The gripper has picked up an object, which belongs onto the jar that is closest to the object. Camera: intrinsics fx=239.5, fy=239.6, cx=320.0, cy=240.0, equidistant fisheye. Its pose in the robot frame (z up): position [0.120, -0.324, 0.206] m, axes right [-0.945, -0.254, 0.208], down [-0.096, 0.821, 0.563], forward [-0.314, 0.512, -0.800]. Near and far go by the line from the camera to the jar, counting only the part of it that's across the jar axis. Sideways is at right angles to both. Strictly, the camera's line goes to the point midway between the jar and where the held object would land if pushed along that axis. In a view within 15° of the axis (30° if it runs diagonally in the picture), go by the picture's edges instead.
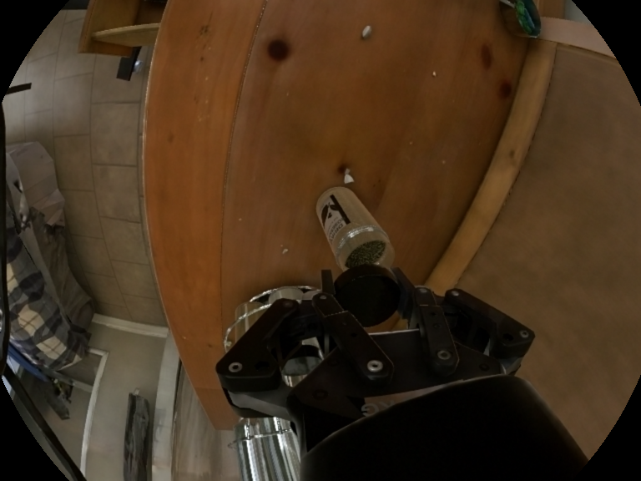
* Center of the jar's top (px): (369, 262)
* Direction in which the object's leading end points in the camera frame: [-0.05, -0.44, 0.90]
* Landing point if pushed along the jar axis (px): (355, 274)
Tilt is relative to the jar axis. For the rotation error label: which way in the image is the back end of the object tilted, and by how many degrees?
Left, 4°
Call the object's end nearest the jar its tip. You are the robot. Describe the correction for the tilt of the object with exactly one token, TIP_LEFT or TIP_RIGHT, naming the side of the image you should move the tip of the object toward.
TIP_LEFT
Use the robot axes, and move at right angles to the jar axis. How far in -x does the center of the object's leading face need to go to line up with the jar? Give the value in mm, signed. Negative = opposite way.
7.1
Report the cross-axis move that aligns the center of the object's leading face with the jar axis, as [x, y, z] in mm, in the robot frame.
[-7.1, -11.3, 0.0]
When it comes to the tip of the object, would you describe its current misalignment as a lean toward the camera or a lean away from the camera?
Away
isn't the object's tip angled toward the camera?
no
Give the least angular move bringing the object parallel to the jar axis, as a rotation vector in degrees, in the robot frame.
[-7, -11, 0]
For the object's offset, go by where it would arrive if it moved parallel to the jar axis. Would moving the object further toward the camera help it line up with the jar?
Yes
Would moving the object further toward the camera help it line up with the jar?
Yes
